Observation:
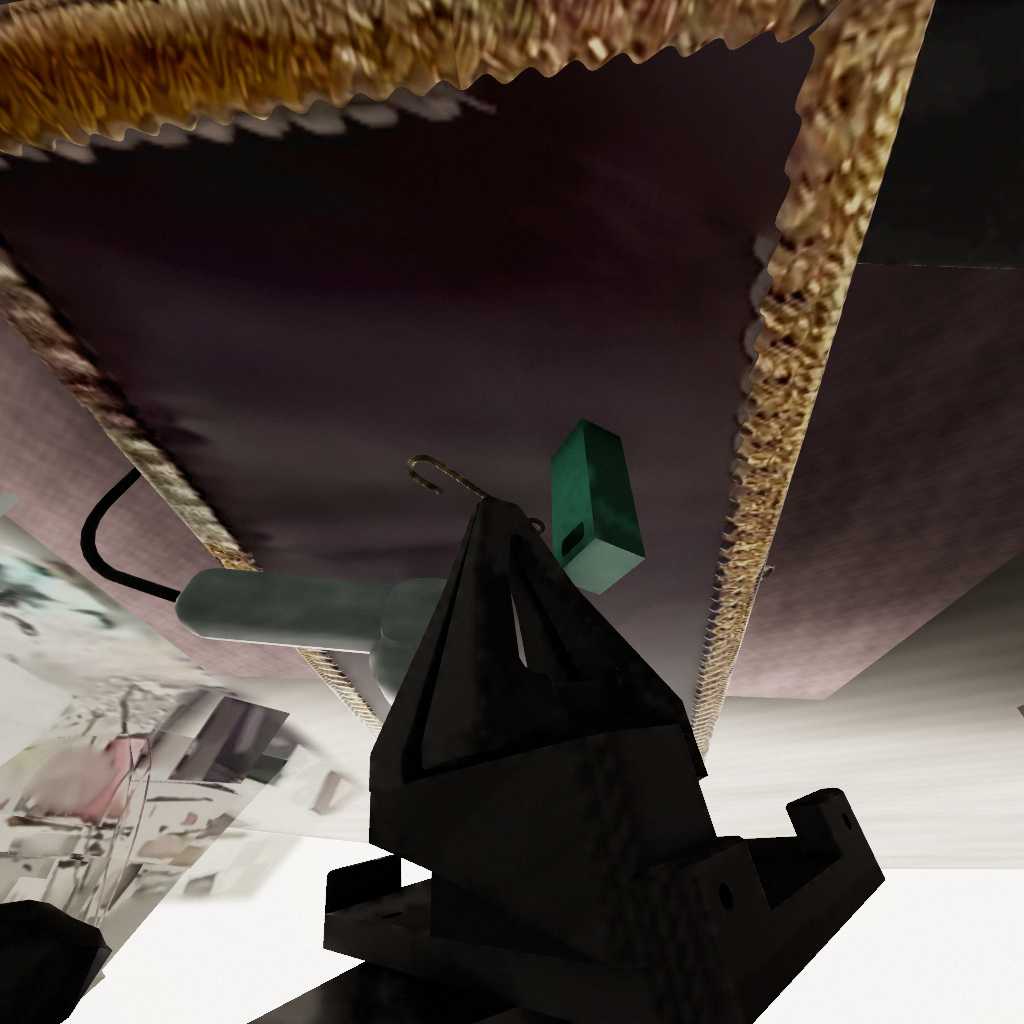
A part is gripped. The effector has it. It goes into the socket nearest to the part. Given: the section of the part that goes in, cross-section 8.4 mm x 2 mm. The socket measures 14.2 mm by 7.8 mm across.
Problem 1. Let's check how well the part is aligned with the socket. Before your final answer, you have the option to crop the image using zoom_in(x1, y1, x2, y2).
zoom_in(510, 500, 610, 600)
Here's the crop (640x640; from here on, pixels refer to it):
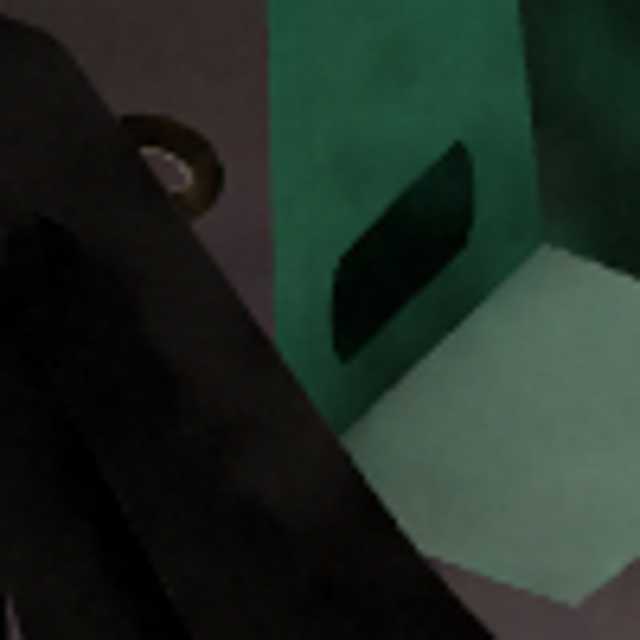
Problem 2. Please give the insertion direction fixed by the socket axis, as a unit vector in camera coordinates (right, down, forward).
[0.89, 0.35, 0.31]
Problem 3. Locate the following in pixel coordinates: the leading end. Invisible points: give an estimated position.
(207, 210)
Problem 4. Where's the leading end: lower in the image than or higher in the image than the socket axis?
lower
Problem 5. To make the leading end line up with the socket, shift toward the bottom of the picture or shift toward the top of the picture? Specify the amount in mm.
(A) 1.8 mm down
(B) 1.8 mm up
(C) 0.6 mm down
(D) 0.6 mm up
B
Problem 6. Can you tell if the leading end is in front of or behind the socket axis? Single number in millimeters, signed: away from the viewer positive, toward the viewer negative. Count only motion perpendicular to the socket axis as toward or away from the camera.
+2.1
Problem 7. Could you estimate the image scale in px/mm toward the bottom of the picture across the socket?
18.4
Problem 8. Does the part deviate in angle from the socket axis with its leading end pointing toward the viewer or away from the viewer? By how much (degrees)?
away, 2.9°
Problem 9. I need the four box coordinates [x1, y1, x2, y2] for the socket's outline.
[329, 145, 475, 361]
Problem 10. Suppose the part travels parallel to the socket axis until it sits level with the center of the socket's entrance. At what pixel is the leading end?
(372, 275)
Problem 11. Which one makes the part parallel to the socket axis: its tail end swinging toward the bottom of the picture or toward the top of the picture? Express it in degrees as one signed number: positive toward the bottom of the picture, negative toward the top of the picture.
+9.7
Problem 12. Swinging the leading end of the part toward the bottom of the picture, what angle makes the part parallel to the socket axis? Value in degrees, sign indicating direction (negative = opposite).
-9.7
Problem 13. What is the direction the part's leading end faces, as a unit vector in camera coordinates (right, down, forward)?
[0.80, 0.50, 0.35]
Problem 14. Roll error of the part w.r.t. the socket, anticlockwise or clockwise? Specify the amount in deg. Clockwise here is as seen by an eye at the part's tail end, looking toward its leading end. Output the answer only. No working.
clockwise, 2.0°
